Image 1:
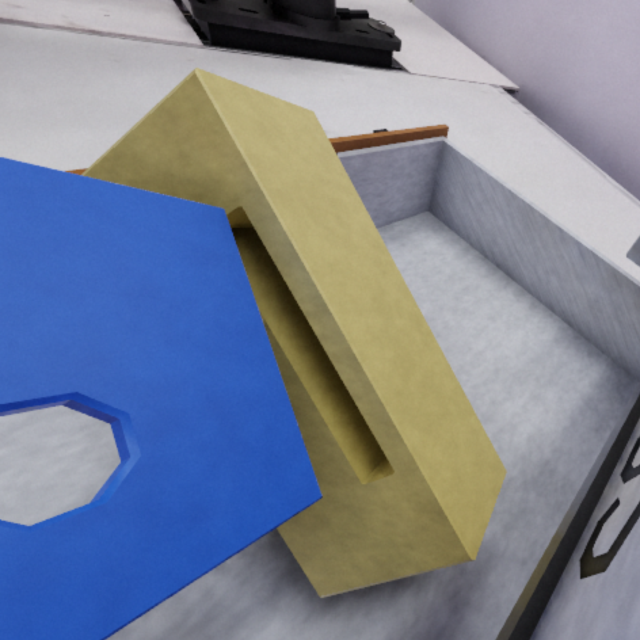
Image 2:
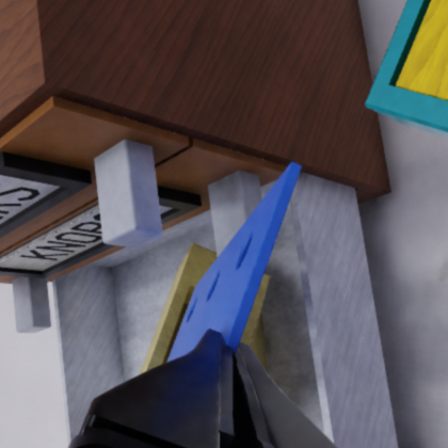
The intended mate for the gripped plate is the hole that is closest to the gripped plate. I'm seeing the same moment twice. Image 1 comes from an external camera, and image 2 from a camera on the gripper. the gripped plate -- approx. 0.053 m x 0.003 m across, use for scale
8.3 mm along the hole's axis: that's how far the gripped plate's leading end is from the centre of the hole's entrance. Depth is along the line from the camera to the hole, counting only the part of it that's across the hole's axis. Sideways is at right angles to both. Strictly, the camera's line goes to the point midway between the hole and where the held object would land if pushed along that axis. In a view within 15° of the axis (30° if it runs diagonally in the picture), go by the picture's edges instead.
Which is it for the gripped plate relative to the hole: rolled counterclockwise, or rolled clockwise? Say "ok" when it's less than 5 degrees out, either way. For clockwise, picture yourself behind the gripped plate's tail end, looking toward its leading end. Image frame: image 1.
ok
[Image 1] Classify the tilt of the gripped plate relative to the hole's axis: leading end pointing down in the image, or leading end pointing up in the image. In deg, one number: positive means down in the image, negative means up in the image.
13
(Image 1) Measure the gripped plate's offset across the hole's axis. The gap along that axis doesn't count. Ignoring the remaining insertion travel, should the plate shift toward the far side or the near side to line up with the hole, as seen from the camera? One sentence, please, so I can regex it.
It should shift toward the far side.
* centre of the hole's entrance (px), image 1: (305, 353)
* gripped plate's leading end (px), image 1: (266, 348)
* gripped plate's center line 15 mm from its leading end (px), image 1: (158, 363)
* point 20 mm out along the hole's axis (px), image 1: (198, 403)
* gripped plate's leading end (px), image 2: (178, 339)
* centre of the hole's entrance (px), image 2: (180, 340)
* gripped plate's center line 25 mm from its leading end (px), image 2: (187, 330)
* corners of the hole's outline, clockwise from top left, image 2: (190, 285), (206, 292), (170, 400), (151, 393)
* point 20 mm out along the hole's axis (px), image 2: (192, 325)
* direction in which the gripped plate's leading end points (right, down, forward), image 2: [-0.19, 0.16, 0.97]
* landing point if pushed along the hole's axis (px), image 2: (174, 345)
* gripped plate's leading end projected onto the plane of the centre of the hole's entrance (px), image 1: (303, 334)
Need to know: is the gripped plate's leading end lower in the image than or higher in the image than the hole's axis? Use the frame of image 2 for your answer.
lower
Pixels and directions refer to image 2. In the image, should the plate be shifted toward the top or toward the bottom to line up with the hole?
Toward the top
